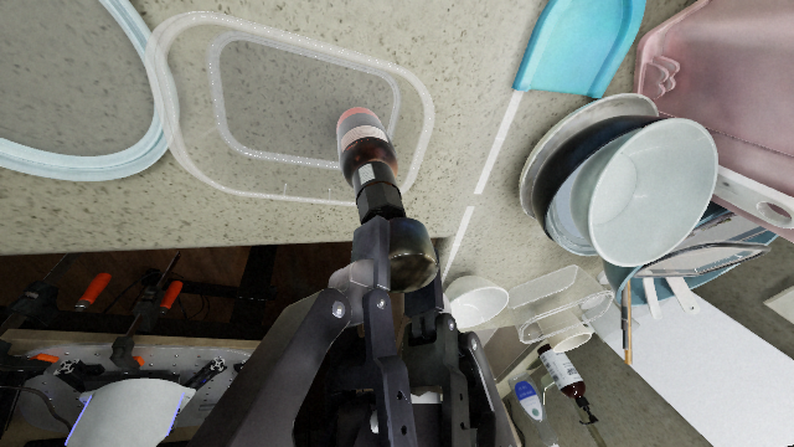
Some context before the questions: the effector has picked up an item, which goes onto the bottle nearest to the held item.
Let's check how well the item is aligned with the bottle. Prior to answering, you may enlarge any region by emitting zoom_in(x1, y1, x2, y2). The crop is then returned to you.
zoom_in(340, 190, 470, 320)
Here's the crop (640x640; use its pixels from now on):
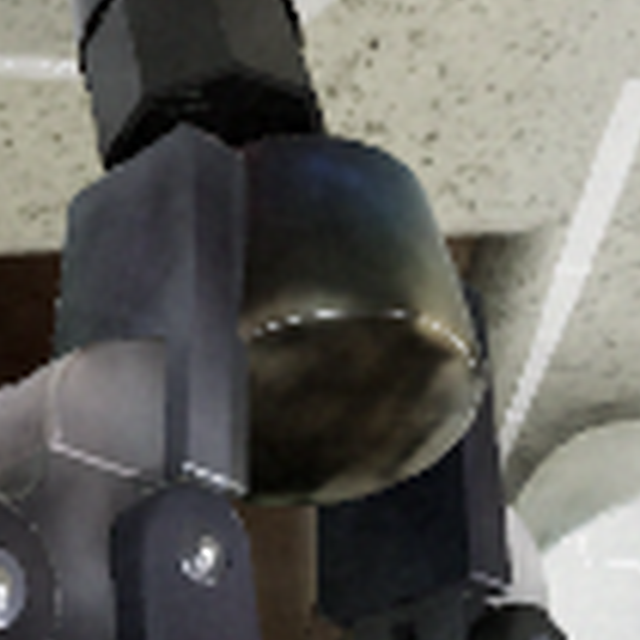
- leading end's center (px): [287, 241]
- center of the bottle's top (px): [221, 159]
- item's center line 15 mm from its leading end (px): [312, 343]
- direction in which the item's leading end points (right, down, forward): [-0.17, -0.68, 0.71]
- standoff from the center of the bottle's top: 11.9 mm
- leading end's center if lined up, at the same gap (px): [240, 227]
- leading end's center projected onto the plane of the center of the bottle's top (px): [266, 173]
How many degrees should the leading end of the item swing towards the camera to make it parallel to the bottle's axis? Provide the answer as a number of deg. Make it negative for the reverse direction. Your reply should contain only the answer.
-2
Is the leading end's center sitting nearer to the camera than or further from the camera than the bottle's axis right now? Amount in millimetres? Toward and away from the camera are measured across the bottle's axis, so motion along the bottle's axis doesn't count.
4.2 mm further
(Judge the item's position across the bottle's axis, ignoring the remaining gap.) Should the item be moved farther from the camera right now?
No
